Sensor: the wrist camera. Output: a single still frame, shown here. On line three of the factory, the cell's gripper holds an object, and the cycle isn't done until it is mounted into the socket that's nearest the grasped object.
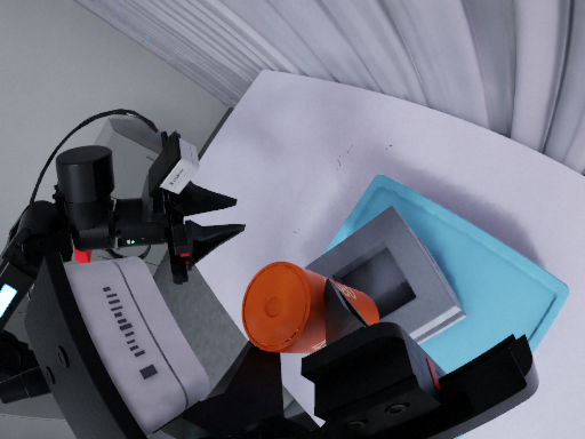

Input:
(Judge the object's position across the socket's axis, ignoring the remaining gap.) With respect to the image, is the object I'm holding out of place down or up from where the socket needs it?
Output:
down
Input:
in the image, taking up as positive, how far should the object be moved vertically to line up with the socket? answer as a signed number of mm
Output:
+28.7 mm
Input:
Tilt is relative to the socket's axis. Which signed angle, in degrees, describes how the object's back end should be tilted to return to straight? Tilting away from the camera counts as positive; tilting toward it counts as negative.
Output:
-4.4°
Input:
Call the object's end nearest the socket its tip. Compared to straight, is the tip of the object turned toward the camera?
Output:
Yes
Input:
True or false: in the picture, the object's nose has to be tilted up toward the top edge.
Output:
True
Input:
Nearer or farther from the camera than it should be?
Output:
farther
